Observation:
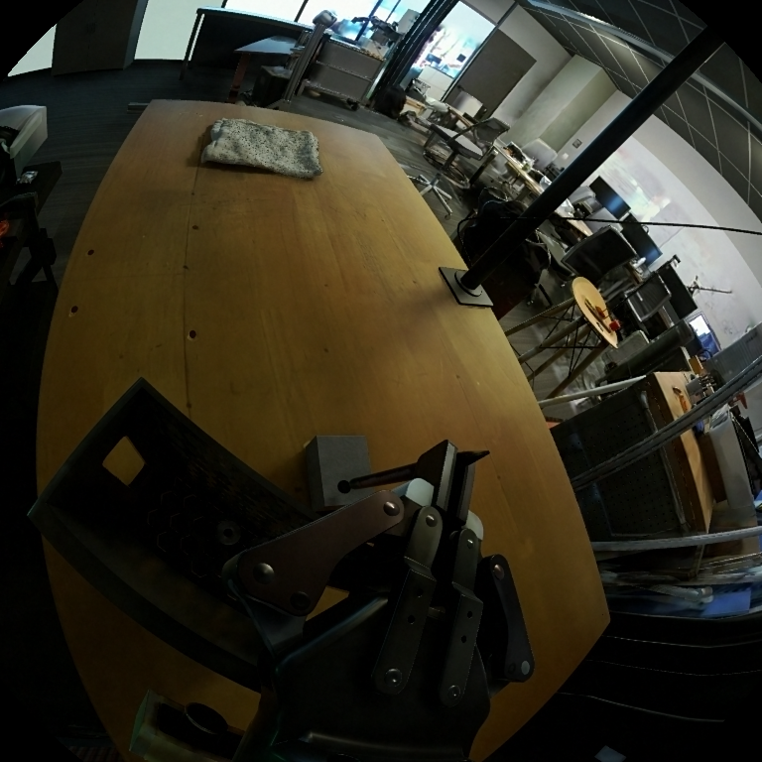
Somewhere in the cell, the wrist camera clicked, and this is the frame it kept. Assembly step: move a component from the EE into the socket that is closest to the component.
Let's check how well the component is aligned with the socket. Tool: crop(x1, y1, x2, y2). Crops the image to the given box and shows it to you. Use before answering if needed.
crop(310, 440, 410, 540)
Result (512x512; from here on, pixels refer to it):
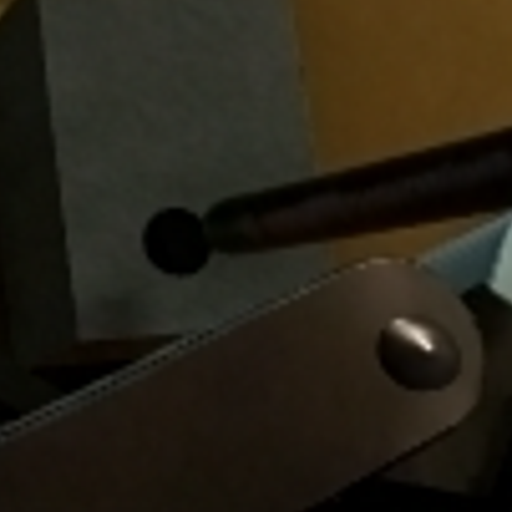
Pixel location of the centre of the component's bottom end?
(226, 227)
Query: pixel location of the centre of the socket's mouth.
(177, 242)
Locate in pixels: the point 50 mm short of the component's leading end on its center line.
(398, 193)
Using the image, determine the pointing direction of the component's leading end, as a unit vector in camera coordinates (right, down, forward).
[-0.48, 0.35, 0.81]
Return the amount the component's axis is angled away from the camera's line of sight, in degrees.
24.4 degrees
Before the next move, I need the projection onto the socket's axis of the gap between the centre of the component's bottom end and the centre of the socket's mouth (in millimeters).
9.7 mm
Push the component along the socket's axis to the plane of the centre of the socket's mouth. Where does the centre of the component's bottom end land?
(201, 240)
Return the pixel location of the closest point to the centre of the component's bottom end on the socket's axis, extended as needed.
(202, 229)
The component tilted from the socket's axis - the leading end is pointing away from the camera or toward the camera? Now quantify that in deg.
Away, 2.2 degrees
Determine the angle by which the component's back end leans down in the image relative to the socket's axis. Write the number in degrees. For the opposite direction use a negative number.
6.6
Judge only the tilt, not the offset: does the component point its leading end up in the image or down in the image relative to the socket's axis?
Up
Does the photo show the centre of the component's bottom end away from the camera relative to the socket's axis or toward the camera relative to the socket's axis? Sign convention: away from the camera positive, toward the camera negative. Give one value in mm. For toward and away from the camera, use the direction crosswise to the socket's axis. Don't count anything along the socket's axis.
3.5
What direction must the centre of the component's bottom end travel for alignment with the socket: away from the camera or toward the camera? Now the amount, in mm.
Toward, 3.5 mm
